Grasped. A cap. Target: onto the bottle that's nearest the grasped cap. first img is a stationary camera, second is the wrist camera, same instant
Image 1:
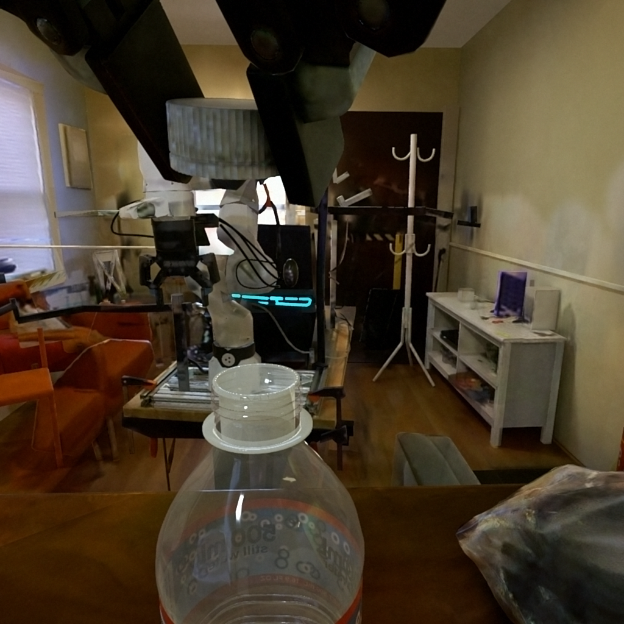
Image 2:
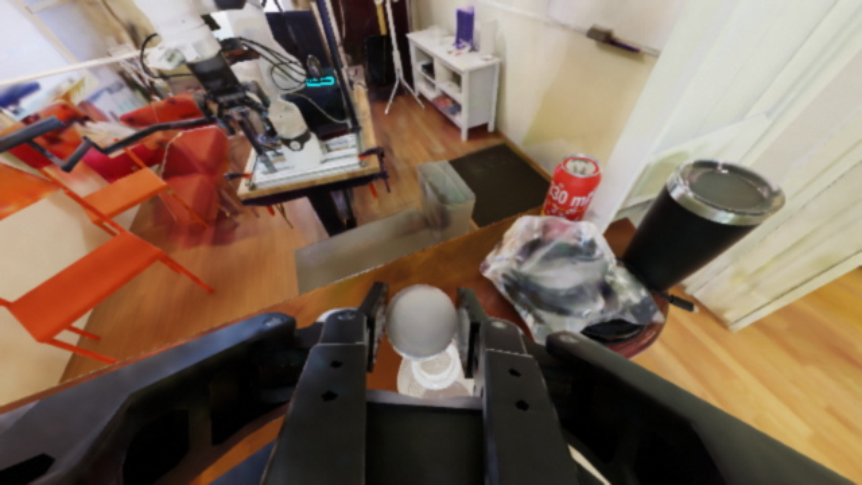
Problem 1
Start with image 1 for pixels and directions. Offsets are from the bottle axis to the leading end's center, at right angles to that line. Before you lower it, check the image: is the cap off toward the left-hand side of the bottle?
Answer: Yes

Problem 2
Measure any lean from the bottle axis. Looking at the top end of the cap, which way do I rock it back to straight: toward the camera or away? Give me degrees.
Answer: Away from the camera, 15°

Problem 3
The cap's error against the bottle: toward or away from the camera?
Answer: Toward

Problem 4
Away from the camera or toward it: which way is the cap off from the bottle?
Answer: toward
